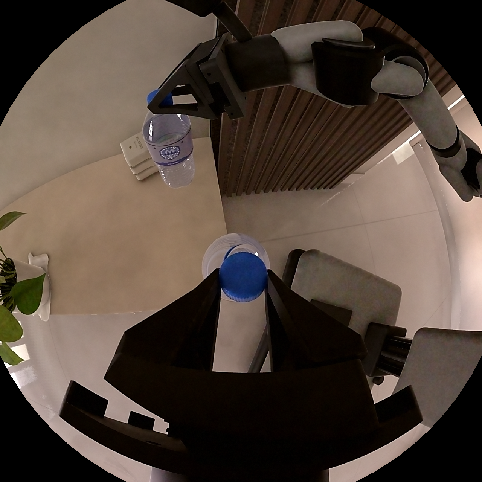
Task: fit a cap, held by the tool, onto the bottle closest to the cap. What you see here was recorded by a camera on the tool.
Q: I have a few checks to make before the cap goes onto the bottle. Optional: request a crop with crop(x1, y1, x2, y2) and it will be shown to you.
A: crop(170, 220, 300, 350)
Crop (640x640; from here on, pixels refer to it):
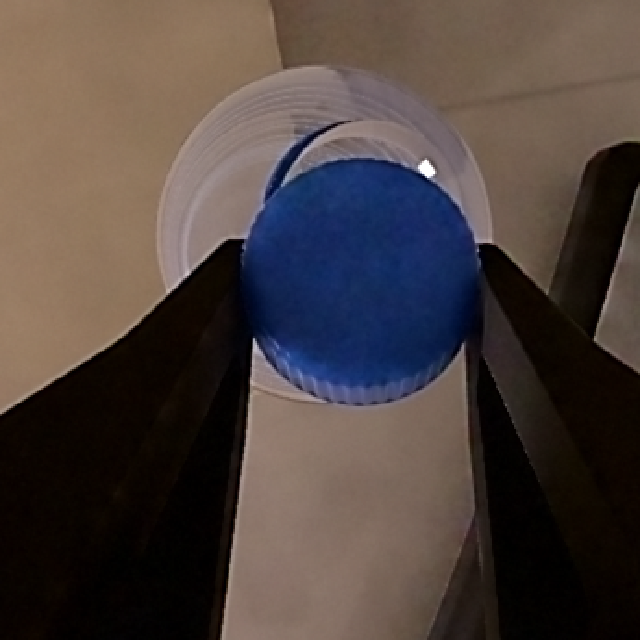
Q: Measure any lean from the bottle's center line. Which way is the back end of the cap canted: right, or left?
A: It's canted left.
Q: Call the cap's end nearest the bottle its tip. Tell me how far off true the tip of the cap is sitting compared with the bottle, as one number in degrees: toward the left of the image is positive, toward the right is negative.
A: -8°
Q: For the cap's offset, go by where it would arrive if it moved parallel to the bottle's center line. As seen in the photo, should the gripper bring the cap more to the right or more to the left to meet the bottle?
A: It should bring it more to the right.
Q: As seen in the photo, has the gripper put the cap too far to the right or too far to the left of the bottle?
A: It has put it too far to the left.
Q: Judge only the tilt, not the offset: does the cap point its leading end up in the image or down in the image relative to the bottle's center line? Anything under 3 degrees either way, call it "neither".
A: Down
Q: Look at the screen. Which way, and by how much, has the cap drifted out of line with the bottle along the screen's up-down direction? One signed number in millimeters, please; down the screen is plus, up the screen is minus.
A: +11.5 mm
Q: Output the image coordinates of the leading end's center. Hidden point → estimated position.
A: (360, 294)
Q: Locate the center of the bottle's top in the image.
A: (373, 210)
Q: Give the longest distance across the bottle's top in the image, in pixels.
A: 185 px
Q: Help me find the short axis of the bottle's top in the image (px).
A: 179 px
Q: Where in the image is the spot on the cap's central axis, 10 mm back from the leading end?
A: (360, 272)
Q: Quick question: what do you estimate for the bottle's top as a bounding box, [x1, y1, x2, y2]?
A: [282, 120, 461, 302]
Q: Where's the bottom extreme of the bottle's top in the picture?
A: (373, 303)
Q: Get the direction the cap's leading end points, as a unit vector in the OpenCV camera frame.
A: [0.01, 0.46, 0.89]
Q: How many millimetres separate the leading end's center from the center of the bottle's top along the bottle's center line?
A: Unclear from nearly end-on: probably 4 to 18 mm. A side view would help.
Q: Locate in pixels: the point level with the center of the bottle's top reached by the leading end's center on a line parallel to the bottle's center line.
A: (352, 293)
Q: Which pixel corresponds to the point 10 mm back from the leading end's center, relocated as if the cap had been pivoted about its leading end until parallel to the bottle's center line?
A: (373, 294)
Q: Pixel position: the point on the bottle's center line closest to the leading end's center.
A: (382, 206)
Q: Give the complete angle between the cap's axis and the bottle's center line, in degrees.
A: 18 degrees
